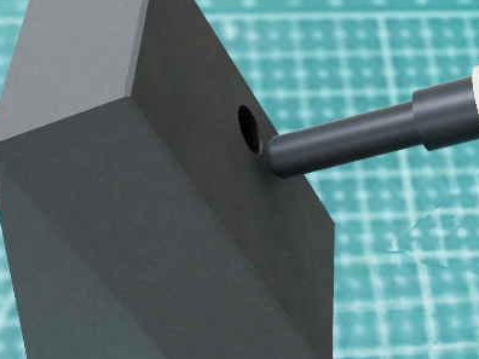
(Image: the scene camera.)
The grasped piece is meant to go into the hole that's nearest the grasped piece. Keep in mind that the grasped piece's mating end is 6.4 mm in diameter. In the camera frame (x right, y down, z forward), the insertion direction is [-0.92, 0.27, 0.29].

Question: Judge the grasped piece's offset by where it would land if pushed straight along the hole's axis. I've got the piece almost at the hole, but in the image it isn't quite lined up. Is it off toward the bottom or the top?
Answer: bottom
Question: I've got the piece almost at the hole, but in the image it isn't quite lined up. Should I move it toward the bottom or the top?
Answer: top
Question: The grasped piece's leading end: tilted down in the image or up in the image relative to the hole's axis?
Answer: up
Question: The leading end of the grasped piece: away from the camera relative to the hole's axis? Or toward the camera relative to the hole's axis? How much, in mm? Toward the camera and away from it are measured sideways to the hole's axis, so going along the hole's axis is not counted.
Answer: away, 0.5 mm
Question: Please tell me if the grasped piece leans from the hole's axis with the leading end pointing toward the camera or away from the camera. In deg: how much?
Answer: away, 1°
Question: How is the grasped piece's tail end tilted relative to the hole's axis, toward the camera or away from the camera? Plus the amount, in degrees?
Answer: toward, 1°
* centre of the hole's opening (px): (250, 130)
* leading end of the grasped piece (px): (273, 159)
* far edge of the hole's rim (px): (258, 127)
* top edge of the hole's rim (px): (241, 104)
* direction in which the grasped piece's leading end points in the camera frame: [-0.93, 0.21, 0.30]
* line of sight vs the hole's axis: 70°
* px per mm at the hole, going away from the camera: 2.3
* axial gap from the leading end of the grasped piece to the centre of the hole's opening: 1.7 mm
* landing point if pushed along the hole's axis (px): (262, 162)
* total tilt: 4°
